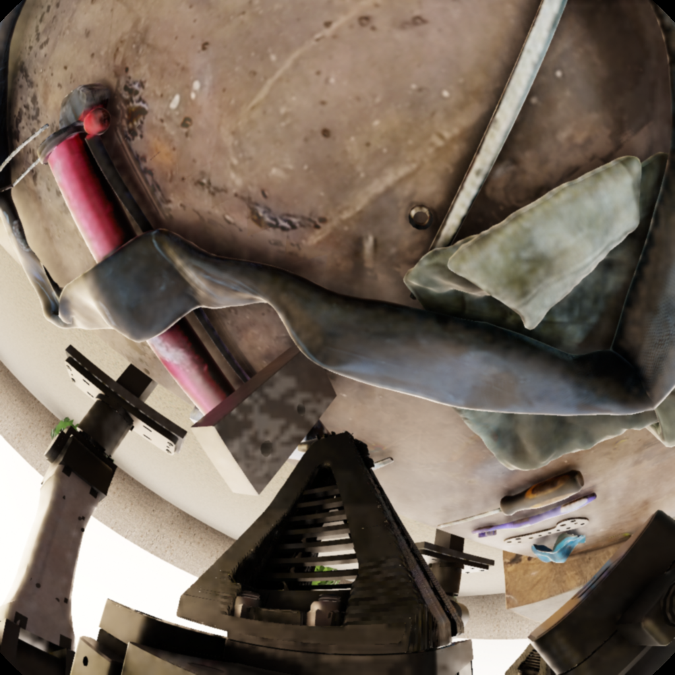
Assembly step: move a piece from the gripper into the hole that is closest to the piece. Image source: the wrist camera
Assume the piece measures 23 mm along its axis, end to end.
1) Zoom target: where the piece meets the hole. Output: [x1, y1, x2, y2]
[220, 390, 320, 490]
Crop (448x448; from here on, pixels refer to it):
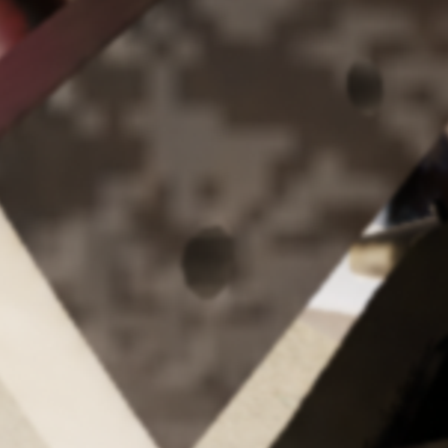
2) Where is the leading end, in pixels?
(359, 256)
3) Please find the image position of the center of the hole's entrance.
(210, 261)
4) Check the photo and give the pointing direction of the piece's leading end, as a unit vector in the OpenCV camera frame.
[-0.83, 0.26, 0.49]
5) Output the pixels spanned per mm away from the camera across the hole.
7.0
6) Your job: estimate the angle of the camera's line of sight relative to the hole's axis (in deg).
44
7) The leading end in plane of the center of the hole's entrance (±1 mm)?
no
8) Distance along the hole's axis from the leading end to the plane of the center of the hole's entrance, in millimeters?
22.9 mm
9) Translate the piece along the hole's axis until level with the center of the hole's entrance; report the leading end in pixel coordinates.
(185, 262)
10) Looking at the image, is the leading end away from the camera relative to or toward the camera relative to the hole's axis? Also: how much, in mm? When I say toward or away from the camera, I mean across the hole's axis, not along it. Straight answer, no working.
3.5 mm toward
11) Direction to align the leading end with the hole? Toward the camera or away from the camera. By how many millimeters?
3.5 mm away
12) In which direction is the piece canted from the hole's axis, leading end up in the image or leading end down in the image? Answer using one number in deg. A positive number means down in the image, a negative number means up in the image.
1
